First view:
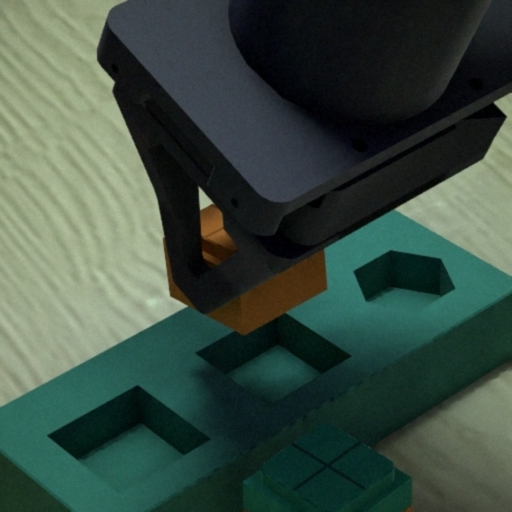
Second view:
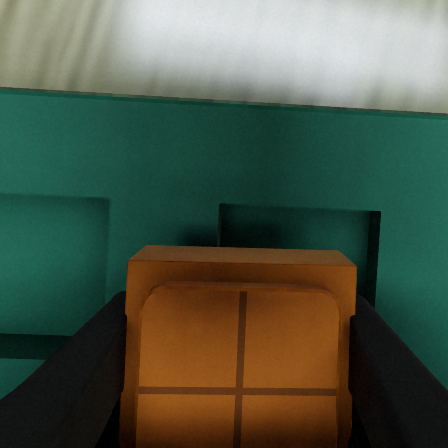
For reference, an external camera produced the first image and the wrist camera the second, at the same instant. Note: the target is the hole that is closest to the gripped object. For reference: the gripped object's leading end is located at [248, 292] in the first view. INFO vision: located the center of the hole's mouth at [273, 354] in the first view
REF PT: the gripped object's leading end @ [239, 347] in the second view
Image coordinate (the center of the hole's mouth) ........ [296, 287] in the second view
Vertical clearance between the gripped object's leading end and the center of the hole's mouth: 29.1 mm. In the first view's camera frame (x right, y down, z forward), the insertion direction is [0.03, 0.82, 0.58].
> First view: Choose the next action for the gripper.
Swing the gripped object's tail end 3° right and 5° to the near side, pivoting on its leading end. Move the gripped object 0.65 cm right and 0.85 cm to the far side. Then push it straight in.
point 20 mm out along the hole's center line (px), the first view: [271, 300]
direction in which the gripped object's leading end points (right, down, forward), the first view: [0.09, 0.86, 0.50]
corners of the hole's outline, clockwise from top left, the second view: [219, 202], [381, 210], [370, 370], [210, 365]
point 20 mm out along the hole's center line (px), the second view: [301, 318]
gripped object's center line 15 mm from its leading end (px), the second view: [239, 372]
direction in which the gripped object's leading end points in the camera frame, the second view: [-0.10, 0.05, 0.99]
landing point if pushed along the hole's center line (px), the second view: [243, 296]
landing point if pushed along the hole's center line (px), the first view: [251, 373]
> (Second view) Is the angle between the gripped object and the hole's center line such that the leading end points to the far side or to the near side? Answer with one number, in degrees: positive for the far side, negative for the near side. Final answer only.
6
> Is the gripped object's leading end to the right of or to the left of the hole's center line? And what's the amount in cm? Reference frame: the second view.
1.06 cm left
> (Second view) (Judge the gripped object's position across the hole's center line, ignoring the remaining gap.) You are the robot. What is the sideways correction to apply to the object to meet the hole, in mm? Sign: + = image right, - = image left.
+10.6 mm
